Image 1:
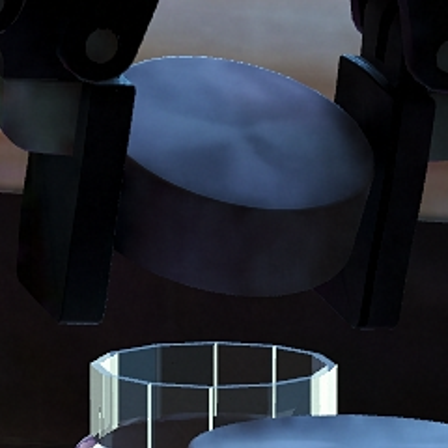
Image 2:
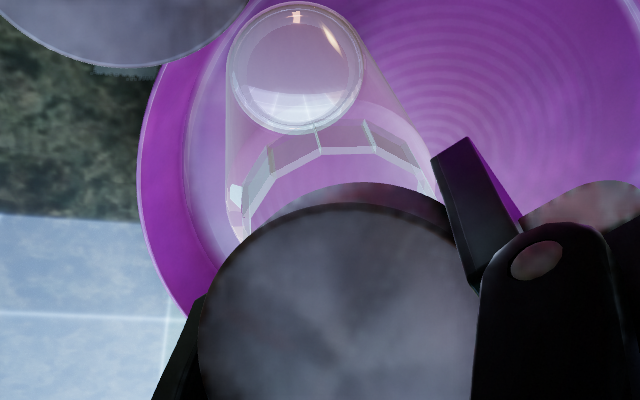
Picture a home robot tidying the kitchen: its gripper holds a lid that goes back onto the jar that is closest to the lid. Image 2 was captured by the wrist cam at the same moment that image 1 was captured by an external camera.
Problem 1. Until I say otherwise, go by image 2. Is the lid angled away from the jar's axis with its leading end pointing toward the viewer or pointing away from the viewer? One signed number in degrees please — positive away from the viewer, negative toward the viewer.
23
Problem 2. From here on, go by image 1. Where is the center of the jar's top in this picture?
(213, 364)
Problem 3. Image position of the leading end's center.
(213, 214)
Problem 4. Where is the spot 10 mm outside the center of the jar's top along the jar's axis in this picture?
(213, 299)
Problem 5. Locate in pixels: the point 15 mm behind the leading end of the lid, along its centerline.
(236, 131)
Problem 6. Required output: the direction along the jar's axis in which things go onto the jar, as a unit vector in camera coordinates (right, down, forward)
[0.00, 0.98, 0.19]
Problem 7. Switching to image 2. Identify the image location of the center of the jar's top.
(342, 235)
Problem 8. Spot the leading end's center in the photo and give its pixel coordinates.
(367, 320)
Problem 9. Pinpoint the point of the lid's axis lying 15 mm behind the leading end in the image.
(352, 366)
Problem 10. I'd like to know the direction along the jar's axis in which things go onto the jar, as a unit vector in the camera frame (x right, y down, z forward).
[-0.13, -0.51, 0.85]
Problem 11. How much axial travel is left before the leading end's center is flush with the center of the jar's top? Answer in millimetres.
22.8 mm
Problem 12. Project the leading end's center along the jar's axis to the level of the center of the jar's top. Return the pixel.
(343, 236)
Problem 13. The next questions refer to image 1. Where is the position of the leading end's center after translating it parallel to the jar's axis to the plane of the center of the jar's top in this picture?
(213, 364)
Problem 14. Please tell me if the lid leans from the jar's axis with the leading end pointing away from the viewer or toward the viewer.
Away
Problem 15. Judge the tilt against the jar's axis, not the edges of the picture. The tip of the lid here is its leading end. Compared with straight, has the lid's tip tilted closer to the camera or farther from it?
Farther from the camera.
